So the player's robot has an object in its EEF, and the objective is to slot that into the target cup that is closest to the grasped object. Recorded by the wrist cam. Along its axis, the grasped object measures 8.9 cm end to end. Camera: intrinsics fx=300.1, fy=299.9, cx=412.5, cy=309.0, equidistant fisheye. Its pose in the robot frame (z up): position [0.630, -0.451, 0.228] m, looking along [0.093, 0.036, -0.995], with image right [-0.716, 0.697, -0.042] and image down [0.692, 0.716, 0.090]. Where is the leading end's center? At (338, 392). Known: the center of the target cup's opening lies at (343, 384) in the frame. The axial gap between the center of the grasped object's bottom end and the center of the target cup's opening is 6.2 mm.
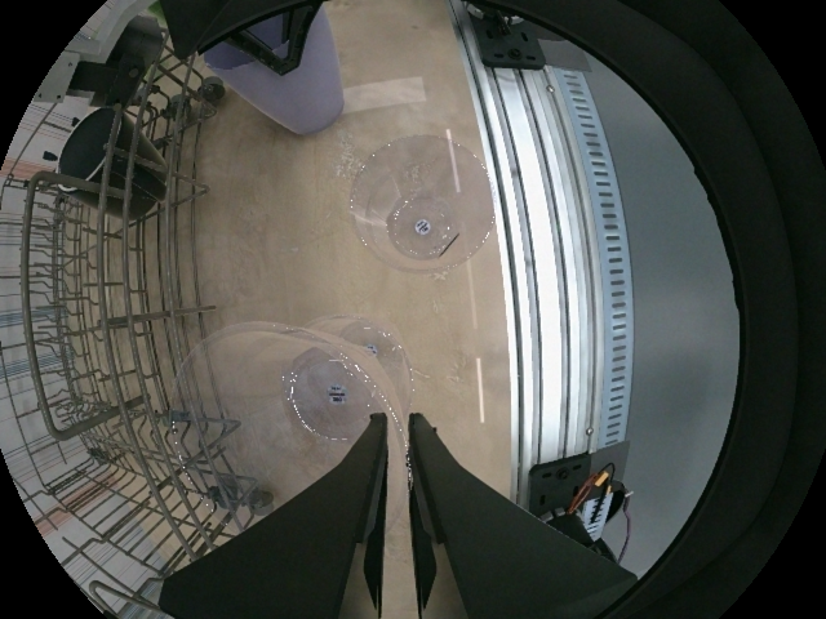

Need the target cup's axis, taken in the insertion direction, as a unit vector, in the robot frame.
[0.00, 0.00, -1.00]
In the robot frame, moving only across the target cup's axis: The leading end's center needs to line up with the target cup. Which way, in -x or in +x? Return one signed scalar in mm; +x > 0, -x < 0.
-3
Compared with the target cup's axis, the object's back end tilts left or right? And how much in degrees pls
3 degrees right
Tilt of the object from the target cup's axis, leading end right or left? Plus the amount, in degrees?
3 degrees left
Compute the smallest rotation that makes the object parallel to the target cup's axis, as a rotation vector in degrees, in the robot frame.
[-3, 7, 0]
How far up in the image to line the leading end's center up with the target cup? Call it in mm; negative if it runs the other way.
3
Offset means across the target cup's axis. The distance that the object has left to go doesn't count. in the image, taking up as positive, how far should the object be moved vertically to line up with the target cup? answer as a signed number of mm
+3 mm
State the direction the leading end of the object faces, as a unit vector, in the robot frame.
[0.12, 0.05, -0.99]
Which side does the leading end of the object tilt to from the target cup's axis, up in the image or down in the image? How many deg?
7 degrees down
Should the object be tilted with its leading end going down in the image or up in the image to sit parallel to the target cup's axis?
Up
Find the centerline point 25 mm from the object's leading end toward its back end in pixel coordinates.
(326, 405)
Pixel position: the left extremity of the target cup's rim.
(283, 380)
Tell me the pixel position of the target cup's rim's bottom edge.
(347, 442)
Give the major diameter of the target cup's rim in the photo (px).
131
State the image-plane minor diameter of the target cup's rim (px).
117
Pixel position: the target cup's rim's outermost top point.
(340, 318)
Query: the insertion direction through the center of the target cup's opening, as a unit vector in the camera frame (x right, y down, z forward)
[0.04, -0.09, 1.00]
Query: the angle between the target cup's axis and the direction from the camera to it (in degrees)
25
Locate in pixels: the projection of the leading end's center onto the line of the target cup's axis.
(340, 388)
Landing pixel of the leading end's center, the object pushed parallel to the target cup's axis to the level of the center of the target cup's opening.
(341, 389)
